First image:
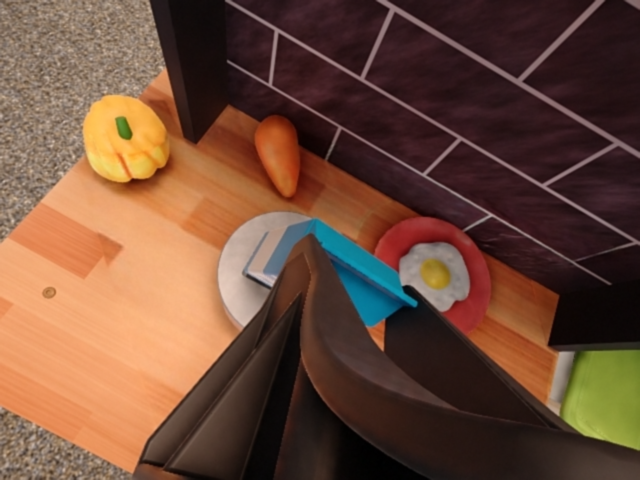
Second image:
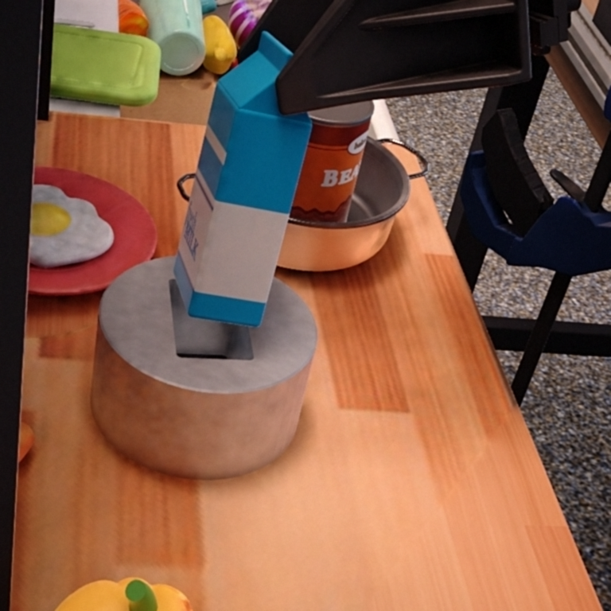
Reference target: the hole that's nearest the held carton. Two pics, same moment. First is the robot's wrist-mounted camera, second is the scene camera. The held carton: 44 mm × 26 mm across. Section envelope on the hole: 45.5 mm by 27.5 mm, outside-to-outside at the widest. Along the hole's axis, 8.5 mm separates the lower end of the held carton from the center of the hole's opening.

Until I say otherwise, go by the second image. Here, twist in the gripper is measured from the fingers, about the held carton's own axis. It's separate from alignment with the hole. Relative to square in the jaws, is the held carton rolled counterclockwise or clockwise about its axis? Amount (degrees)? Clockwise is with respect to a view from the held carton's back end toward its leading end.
5° clockwise

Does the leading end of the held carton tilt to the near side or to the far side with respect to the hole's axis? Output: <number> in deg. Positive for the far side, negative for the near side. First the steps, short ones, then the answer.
If it were straight, the held carton would be seen about 53° from end-on
It's seen about 71° from end-on
Its back end leans 71 - 53 = 18° to the far side, so its leading end points to the near side
Final answer: -18

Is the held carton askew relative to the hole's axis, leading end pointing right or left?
Left
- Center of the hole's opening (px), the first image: [285, 272]
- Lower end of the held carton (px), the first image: [286, 269]
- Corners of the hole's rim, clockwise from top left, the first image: [263, 235], [328, 270], [309, 310], [240, 274]
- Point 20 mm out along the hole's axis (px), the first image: [290, 264]
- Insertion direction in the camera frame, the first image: [-0.21, 0.30, 0.93]
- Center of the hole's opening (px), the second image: [210, 318]
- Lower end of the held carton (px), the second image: [214, 300]
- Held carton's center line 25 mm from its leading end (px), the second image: [230, 235]
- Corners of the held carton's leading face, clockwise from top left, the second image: [171, 273], [238, 284], [260, 329], [187, 318]
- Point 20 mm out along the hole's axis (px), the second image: [217, 274]
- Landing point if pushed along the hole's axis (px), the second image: [211, 318]
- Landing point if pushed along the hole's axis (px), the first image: [285, 272]
